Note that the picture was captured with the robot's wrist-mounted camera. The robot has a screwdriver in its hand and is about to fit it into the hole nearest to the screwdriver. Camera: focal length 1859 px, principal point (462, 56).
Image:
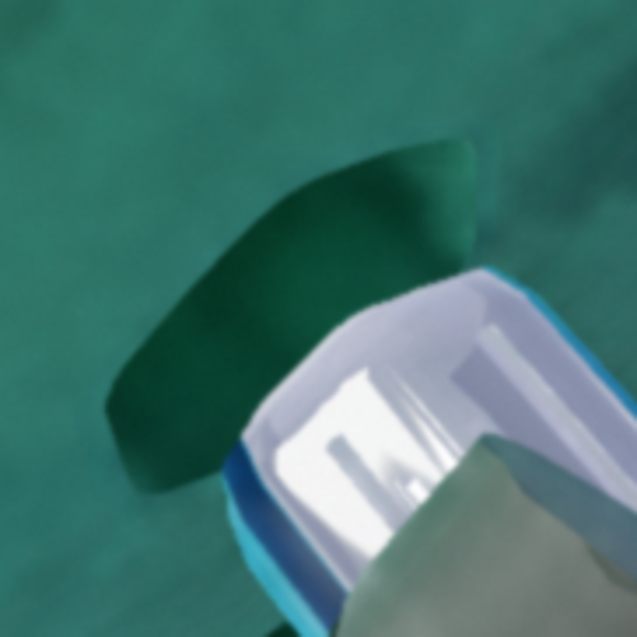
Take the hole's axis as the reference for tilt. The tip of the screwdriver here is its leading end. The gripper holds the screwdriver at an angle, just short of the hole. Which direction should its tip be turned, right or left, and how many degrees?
Left, 1.9 degrees

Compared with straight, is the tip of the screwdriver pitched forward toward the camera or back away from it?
The tip is pitched forward toward the camera.

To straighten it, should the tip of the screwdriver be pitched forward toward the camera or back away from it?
The tip should be pitched back away from the camera.

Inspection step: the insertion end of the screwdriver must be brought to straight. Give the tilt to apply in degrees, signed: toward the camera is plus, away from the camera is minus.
-3.5°
